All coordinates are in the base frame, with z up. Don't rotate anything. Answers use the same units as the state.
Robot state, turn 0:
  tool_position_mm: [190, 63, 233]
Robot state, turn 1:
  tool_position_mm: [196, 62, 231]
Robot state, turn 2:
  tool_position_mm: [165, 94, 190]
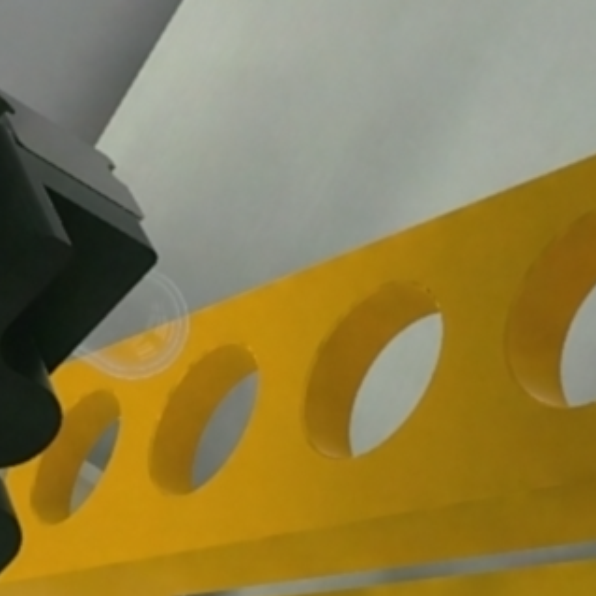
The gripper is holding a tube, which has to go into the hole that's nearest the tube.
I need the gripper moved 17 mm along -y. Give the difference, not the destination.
[0, -17, 0]
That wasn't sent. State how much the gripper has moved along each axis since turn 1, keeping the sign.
[-31, 32, -41]
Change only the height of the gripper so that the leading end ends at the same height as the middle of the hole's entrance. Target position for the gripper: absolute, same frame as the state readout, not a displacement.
[165, 94, 180]
